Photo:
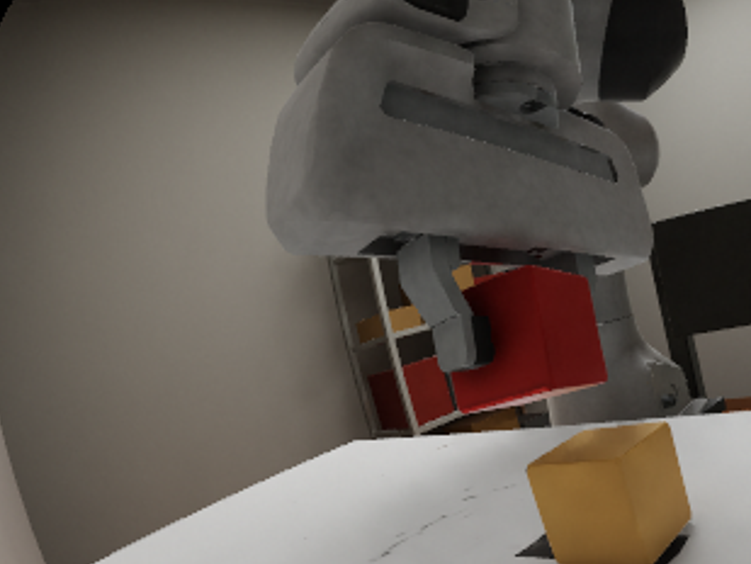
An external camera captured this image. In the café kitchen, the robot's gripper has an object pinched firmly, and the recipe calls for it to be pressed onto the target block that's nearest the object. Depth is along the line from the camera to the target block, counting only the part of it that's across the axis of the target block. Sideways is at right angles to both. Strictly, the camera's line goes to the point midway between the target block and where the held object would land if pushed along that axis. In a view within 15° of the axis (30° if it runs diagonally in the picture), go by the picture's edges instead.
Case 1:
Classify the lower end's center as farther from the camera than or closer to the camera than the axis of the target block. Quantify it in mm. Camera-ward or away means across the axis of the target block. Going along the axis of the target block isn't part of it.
Can't tell exactly from this view: somewhere between 2.0 mm closer and 15.0 mm farther. I'd look again from closer, or from another side.
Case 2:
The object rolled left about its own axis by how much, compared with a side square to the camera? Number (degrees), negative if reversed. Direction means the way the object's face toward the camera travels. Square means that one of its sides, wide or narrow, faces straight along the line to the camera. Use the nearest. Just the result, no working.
33
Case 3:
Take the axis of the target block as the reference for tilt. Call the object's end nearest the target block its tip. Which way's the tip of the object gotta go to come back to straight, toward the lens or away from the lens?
Away
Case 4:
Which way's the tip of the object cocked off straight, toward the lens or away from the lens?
Toward
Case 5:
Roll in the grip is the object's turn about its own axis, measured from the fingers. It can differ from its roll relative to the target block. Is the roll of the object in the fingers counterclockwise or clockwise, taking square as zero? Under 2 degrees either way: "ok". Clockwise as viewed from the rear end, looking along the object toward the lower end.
Counterclockwise
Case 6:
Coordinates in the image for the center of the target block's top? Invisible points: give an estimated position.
(597, 442)
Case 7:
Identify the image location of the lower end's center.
(535, 398)
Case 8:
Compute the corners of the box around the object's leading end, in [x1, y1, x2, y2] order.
[457, 381, 610, 415]
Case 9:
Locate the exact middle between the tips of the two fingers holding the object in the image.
(524, 365)
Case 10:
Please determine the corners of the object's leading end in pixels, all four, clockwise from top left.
(457, 415), (553, 389), (610, 381), (522, 404)
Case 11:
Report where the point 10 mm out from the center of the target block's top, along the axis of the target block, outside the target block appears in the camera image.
(591, 419)
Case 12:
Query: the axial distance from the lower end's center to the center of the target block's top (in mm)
24.8
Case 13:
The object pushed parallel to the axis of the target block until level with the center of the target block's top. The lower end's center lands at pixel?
(552, 455)
